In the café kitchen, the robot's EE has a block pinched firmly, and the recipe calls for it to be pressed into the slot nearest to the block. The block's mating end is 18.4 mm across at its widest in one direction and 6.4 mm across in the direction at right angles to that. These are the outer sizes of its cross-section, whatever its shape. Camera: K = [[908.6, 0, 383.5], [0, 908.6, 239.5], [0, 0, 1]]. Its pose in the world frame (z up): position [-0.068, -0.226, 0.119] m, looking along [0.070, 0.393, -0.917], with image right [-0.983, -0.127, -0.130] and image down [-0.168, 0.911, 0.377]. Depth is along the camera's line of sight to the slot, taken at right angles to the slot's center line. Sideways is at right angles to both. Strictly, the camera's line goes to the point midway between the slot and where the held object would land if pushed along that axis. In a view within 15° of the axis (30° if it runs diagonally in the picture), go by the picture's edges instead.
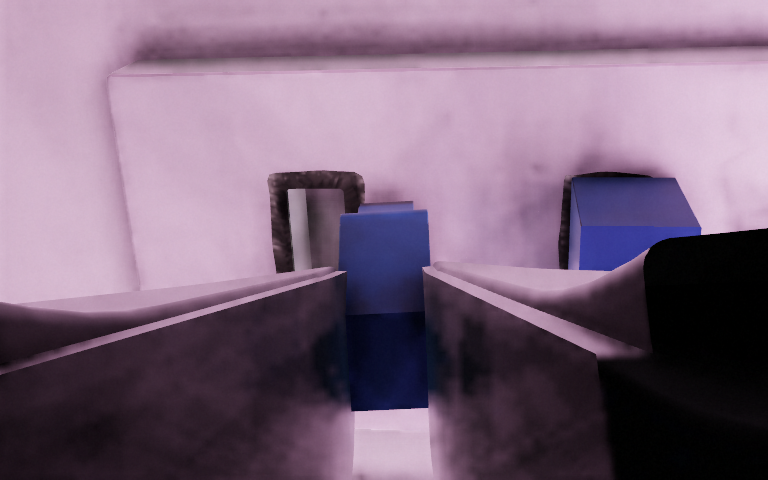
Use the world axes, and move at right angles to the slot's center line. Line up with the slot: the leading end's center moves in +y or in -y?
+y
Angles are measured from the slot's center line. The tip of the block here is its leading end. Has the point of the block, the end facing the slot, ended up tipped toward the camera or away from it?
Away from it
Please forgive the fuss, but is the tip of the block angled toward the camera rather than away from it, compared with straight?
No
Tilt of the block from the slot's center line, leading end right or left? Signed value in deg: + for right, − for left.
-4
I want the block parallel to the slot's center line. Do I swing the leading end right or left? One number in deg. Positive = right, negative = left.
4
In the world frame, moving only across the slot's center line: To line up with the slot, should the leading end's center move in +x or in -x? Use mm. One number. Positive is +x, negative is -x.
9.4
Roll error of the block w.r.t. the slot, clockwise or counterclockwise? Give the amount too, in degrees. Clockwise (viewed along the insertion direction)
counterclockwise, 1 degree
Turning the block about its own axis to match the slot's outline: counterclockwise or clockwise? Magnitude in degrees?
clockwise, 1 degree
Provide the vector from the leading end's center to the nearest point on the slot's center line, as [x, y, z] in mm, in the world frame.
[9.4, 1.5, 0.0]
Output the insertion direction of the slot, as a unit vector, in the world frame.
[0.00, 0.00, -1.00]
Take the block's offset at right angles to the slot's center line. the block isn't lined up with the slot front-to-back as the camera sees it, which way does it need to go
back, away from the camera
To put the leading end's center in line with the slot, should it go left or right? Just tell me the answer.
left
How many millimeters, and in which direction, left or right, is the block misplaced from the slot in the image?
8.8 mm, right
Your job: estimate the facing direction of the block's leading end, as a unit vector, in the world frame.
[0.10, 0.14, -0.99]
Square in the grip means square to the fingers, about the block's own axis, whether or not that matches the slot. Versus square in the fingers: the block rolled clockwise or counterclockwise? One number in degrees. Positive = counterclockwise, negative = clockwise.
1
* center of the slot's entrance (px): (320, 260)
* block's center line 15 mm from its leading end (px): (389, 319)
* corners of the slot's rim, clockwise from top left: (285, 188), (344, 188), (353, 329), (298, 327)
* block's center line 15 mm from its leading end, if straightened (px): (373, 334)
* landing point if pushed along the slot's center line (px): (394, 262)
